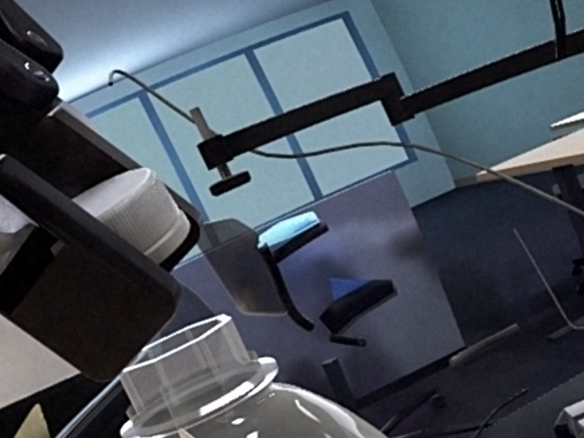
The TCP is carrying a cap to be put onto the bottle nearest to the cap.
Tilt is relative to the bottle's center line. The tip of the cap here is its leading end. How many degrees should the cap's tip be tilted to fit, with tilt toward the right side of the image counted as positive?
-5°

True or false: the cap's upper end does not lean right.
true

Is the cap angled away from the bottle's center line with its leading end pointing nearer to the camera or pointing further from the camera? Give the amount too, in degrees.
Further, 15°

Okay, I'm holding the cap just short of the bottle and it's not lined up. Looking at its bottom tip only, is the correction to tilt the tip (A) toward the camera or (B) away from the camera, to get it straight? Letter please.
A

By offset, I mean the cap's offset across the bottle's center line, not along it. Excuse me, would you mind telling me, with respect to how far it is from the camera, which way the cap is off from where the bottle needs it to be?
Too far from the camera

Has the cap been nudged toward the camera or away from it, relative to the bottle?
Away from it

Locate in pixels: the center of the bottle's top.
x=171, y=342

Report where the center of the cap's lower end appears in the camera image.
x=119, y=262

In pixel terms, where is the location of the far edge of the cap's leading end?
x=110, y=245

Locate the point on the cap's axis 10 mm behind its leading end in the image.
x=91, y=216

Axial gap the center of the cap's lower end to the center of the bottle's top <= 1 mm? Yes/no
No

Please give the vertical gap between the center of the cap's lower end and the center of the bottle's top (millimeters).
17 mm

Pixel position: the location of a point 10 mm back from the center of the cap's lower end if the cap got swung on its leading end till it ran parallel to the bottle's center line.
x=95, y=213

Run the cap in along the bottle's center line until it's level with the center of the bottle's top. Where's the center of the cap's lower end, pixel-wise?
x=160, y=344
